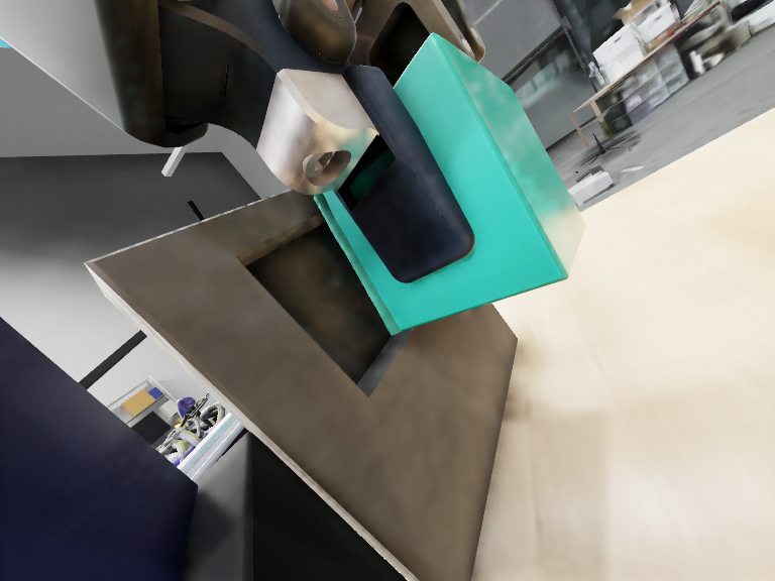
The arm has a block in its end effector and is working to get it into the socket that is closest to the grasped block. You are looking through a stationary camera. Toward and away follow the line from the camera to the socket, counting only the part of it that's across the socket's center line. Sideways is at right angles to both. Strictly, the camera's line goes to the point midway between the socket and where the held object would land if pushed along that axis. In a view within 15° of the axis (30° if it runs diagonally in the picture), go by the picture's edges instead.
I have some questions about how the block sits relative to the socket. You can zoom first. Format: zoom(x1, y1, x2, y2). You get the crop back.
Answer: zoom(150, 60, 600, 510)
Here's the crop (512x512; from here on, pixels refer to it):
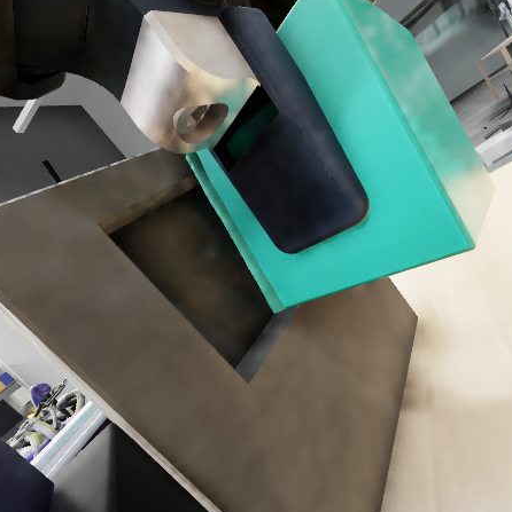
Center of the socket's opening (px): (240, 251)
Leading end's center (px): (280, 216)
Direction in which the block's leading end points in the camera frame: [-0.61, 0.33, 0.72]
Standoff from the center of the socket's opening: 1.7 mm
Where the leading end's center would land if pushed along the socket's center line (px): (277, 218)
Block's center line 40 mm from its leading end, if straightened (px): (405, 127)
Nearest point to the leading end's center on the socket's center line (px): (244, 248)

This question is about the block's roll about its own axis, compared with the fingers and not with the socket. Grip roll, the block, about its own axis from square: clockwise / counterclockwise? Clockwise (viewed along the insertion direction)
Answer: Clockwise

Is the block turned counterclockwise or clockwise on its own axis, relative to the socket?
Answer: Clockwise

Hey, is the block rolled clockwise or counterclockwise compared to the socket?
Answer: Clockwise

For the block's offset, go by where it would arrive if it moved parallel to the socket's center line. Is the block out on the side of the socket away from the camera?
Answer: Yes

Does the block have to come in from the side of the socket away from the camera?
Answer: Yes

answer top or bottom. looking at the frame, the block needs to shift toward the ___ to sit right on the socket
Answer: bottom

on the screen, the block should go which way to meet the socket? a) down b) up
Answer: a
